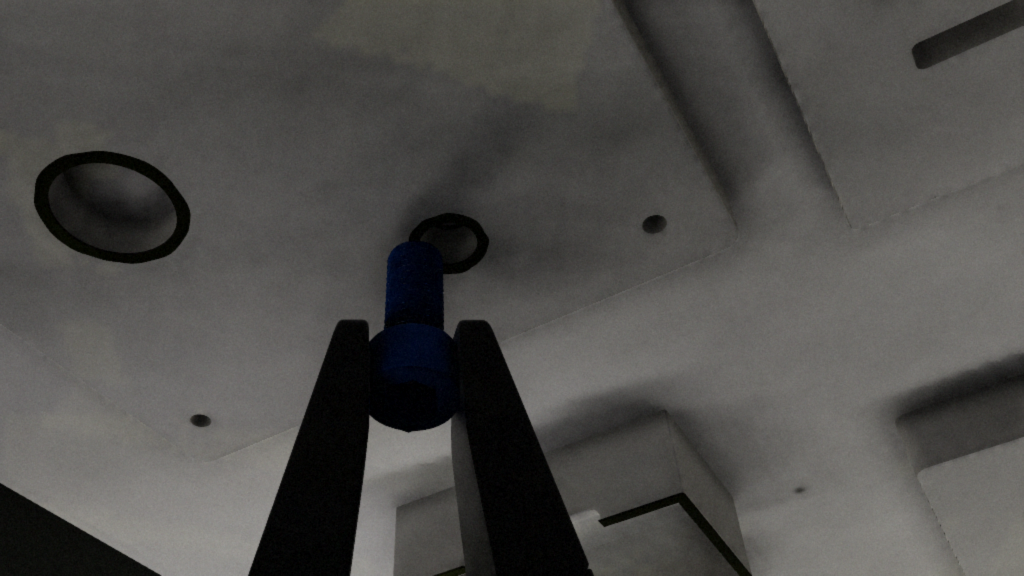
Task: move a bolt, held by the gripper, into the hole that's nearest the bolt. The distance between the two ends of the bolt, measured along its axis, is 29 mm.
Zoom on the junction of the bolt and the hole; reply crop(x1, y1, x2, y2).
crop(270, 190, 570, 490)
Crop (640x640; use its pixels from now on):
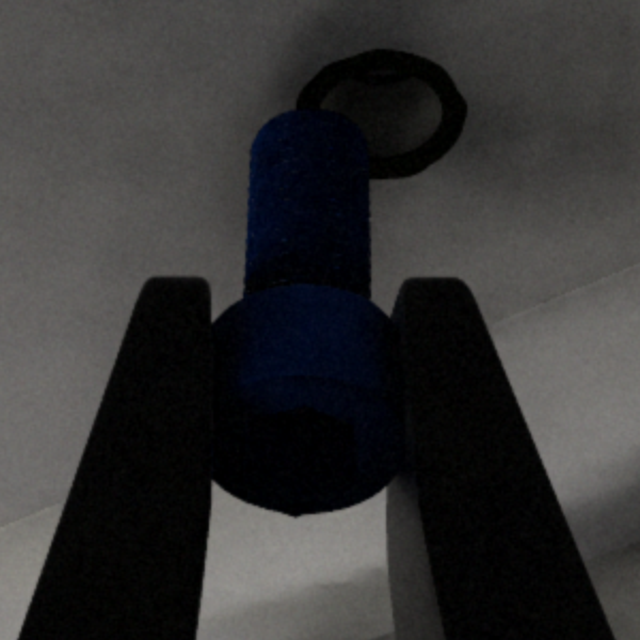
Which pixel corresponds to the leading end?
[310, 146]
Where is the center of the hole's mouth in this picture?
[380, 116]
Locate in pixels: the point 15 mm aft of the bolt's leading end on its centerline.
[306, 294]
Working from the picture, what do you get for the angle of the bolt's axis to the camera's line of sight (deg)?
40
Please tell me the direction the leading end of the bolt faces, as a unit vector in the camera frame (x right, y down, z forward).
[-0.06, -0.66, 0.75]
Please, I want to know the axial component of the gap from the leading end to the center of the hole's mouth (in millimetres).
4.5
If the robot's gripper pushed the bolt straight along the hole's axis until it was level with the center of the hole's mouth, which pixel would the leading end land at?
[311, 104]
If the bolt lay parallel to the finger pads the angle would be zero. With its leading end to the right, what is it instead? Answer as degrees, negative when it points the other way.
4
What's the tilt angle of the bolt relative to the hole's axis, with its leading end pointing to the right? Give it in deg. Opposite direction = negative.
0
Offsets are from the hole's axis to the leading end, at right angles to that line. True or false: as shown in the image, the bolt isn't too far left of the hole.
False
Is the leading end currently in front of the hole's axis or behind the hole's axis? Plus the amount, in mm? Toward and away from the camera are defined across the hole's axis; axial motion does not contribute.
1.1 mm in front
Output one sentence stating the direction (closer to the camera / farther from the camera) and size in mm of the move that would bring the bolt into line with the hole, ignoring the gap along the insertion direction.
Move it 1.1 mm farther from the camera.
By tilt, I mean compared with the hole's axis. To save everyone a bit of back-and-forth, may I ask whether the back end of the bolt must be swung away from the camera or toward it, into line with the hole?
Away
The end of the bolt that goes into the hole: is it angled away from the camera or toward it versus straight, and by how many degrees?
Away from the camera, 4°
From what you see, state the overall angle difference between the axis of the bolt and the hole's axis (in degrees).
4
